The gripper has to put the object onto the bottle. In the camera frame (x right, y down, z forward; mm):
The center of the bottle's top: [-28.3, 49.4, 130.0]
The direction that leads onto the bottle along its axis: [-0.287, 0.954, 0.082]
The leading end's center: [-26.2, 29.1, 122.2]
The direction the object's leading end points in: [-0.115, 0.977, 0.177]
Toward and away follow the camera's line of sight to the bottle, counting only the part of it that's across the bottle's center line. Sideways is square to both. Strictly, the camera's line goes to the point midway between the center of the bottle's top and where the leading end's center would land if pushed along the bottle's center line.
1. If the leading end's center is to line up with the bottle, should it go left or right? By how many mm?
Right, 4.5 mm

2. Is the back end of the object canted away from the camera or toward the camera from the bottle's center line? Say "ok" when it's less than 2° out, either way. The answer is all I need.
Toward

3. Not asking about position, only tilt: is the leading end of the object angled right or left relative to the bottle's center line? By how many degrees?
Right, 11°

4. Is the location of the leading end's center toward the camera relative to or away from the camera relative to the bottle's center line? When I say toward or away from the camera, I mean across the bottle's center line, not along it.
Toward
